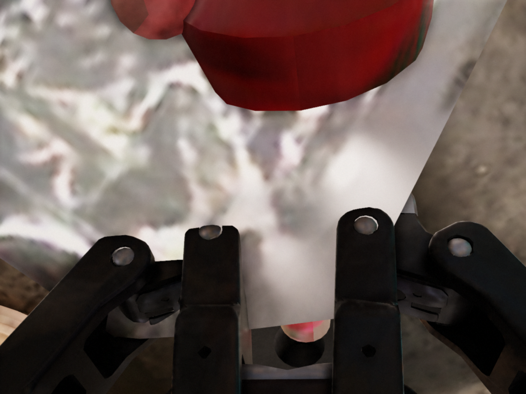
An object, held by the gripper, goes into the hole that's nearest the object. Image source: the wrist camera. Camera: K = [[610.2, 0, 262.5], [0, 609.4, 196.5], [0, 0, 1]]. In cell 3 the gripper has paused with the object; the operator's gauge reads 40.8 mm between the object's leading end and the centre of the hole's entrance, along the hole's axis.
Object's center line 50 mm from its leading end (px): [296, 238]
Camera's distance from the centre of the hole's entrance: 27.7 cm
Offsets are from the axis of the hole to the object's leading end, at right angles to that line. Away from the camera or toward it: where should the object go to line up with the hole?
Away from it
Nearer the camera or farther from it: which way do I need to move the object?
Farther from it.
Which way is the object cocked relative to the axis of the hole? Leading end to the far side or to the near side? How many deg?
Near side, 7°
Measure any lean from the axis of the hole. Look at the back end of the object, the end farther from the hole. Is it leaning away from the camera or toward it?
Away
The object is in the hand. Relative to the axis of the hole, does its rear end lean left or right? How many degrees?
Right, 1°
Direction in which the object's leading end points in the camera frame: [0.10, 0.67, 0.74]
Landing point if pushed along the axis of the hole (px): [310, 358]
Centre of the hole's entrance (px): [299, 343]
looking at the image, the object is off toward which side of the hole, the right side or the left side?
the right side
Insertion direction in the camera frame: [0.11, 0.57, 0.81]
